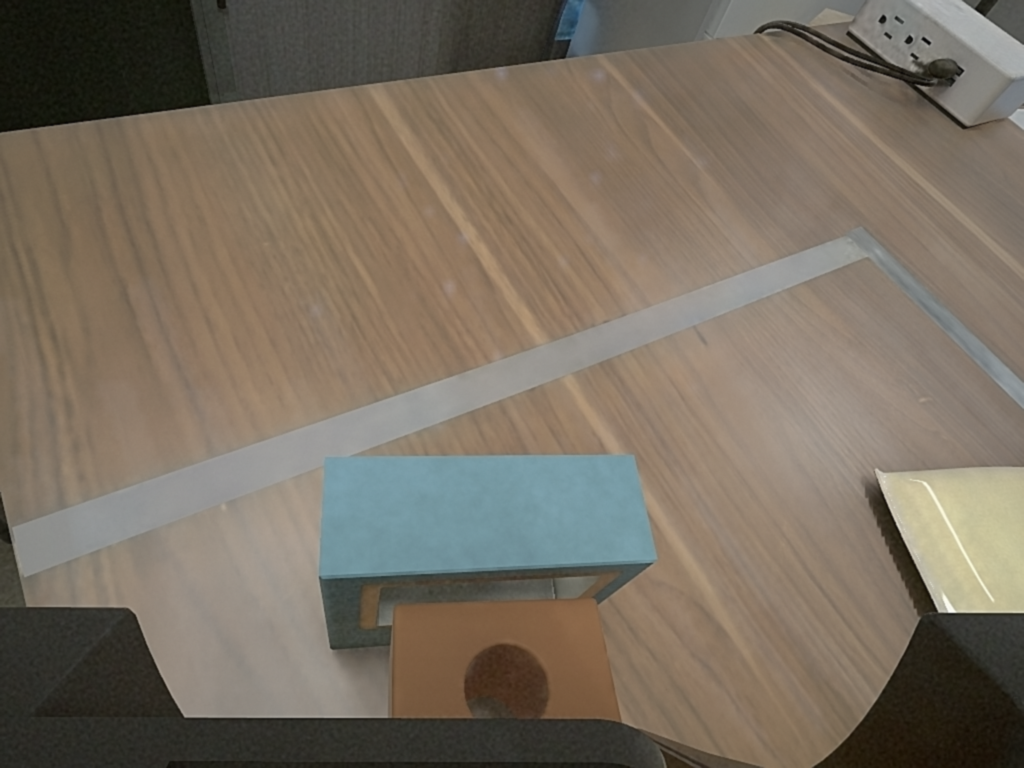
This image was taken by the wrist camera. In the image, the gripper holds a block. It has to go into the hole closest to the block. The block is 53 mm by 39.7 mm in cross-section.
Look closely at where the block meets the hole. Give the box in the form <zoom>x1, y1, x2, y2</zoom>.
<zoom>290, 398, 660, 768</zoom>
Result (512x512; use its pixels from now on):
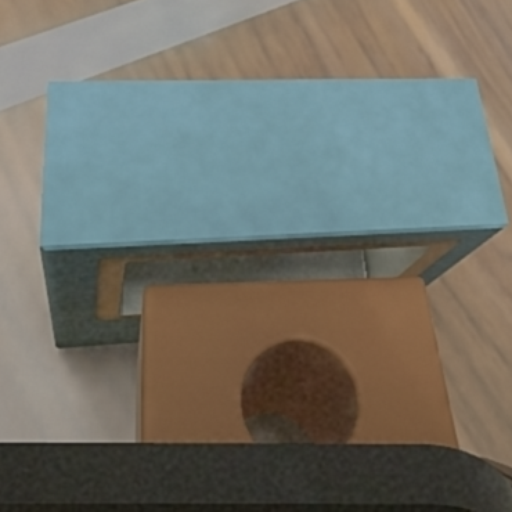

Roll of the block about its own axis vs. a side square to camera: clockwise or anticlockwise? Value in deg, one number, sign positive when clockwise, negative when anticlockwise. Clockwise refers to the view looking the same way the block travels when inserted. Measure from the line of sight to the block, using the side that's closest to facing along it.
10

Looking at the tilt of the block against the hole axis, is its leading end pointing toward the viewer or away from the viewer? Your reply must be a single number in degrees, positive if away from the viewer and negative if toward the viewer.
12

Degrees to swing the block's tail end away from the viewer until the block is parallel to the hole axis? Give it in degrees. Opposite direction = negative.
12

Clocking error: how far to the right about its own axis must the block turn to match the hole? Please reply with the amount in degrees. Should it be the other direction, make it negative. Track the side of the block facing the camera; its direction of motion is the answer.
1

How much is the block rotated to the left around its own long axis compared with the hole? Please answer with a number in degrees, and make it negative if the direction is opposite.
1
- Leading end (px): x=273, y=322
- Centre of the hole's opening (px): x=265, y=282
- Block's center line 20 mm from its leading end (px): x=282, y=428
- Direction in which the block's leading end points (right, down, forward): [-0.11, -0.73, 0.68]
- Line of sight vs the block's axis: 68 degrees
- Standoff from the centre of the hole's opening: 8 mm
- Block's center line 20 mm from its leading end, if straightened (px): x=282, y=433
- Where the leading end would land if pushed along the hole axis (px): x=270, y=283
